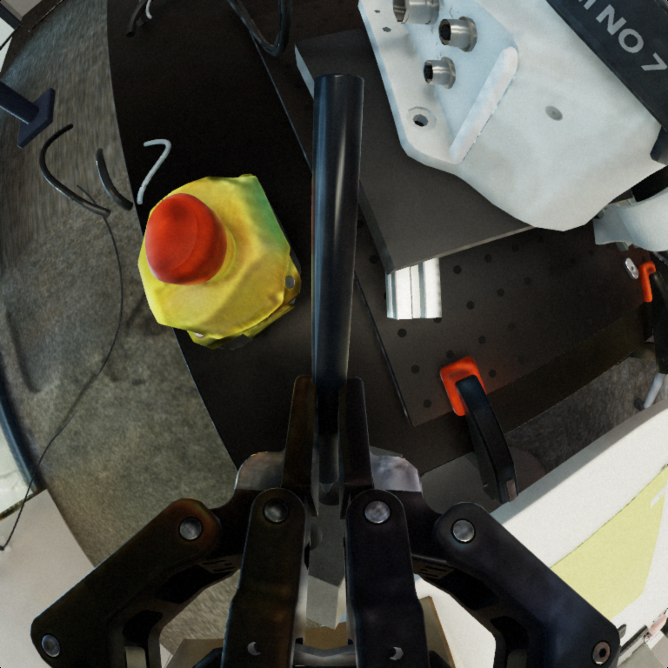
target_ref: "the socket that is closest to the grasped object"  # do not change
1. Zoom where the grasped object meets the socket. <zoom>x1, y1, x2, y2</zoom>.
<zoom>280, 420, 390, 530</zoom>
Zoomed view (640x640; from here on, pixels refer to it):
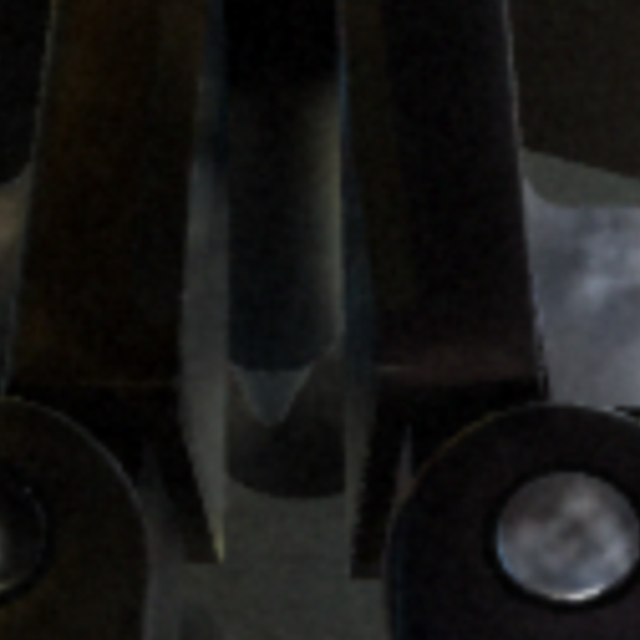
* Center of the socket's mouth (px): (301, 424)
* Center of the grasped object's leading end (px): (269, 414)
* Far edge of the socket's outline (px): (301, 353)
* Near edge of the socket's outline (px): (300, 500)
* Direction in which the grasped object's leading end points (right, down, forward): [-0.03, 0.84, 0.55]
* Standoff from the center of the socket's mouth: 3.1 mm
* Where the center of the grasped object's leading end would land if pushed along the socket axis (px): (269, 440)

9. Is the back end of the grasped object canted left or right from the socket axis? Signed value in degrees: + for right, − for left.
1

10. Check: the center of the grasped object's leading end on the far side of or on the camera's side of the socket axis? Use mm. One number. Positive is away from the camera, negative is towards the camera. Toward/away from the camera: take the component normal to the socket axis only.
-1.8

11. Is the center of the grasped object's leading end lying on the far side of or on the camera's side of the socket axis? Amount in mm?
Camera's side, 1.8 mm

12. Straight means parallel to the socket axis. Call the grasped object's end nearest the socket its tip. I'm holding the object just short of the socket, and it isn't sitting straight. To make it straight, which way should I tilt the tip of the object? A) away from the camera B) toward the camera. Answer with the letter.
B

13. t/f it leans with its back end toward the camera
true
